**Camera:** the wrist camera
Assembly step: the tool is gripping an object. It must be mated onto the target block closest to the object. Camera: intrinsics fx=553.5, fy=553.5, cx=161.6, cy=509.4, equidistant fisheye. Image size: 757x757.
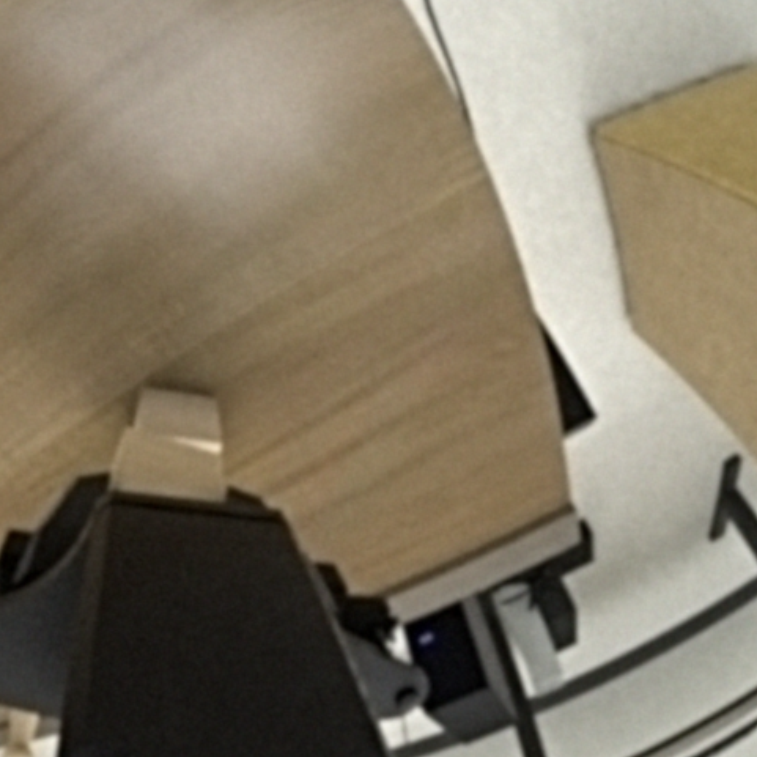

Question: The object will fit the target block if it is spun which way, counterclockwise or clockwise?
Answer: counterclockwise
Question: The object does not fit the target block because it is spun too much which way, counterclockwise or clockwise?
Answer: clockwise
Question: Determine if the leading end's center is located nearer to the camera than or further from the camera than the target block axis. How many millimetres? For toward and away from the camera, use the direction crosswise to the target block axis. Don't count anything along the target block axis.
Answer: Nearer, 16.9 mm
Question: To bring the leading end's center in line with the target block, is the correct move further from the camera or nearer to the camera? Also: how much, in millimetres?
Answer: Further, 16.9 mm
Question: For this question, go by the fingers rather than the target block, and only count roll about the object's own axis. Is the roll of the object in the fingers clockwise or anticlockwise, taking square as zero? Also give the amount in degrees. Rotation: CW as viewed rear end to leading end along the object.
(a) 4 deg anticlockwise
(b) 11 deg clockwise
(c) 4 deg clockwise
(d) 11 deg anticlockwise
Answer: b
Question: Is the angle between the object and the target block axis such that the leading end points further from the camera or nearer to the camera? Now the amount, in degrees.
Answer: Further, 1 deg
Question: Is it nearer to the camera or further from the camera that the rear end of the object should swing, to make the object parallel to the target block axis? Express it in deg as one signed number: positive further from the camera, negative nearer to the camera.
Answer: +1
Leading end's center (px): (158, 475)
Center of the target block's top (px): (172, 470)
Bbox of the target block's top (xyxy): [127, 432, 222, 504]
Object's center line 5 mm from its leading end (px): (158, 486)
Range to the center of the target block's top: 19.0 cm
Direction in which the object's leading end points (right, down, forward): [0.02, -0.69, 0.72]
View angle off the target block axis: 41 deg
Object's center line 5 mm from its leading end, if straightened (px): (158, 486)
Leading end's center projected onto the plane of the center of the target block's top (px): (160, 430)
